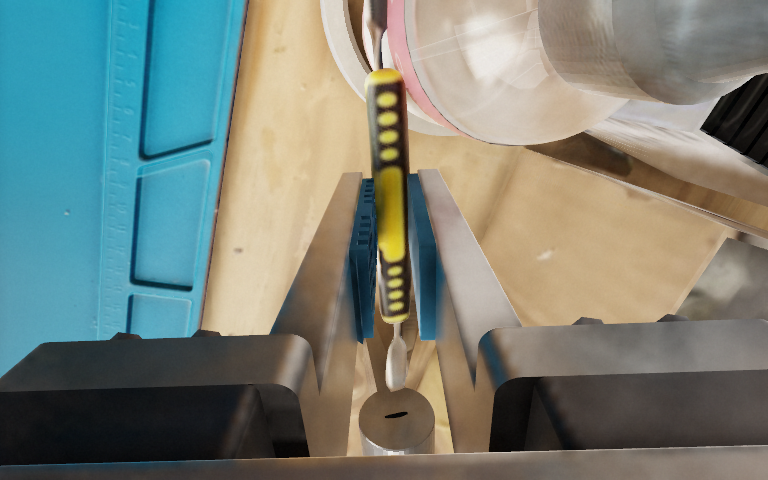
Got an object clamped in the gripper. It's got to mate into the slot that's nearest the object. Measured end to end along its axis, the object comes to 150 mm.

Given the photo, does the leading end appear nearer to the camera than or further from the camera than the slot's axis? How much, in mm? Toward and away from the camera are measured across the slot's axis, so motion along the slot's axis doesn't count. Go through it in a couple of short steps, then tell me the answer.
Leading end at (396, 390), slot at (396, 415)
Gap along the axis ≈ 8.0 mm
Pushed straight in, it lands at (397, 404)
Its miss has a component of 10.6 px further from the camera
Scale that way ≈ 2.09 px/mm
Offset = 10.6 / 2.09 = 5.1 mm
So: further, 5.1 mm

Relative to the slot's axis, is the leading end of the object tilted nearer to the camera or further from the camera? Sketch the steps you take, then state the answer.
Leading end at (396, 390)
50 mm back along its center line: (392, 283)
If it were straight, that would be at (391, 279)
The difference has a component of 3.8 px nearer to the camera
At about 1.59 px/mm, that's 3.8 / 1.59 = 2.4 mm
Its rear end leans asin(2.4 / 50) = 3° that way, so its leading end points further from the camera
So: further

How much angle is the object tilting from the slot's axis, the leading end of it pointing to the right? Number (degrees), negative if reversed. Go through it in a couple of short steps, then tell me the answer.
Leading end at (396, 390)
50 mm back along its center line: (392, 283)
If it were straight, that would be at (391, 279)
The difference has a component of 1.0 px to the right
At about 3.01 px/mm, that's 1.0 / 3.01 = 0.3 mm
Its rear end leans asin(0.3 / 50) = 0° that way
So: 0

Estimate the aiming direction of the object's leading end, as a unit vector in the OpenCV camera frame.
[0.04, 0.88, 0.47]

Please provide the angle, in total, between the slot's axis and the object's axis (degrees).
3 degrees

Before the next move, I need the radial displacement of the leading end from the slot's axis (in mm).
5.1 mm
